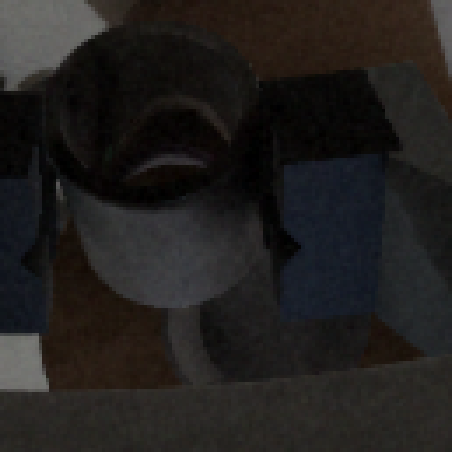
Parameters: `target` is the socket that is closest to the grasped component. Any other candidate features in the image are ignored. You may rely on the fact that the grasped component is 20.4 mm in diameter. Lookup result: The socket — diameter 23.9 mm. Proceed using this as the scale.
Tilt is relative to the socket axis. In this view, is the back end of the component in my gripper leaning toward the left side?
No
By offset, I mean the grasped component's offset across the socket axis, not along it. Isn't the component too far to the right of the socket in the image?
No
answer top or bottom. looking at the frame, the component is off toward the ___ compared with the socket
top
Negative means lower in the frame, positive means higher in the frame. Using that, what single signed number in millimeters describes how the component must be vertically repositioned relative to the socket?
-12 mm
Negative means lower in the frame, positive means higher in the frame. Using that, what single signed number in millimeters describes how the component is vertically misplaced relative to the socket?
+12 mm
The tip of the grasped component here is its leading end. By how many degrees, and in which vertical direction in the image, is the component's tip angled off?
22° down
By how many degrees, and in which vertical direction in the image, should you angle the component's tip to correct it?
22° up
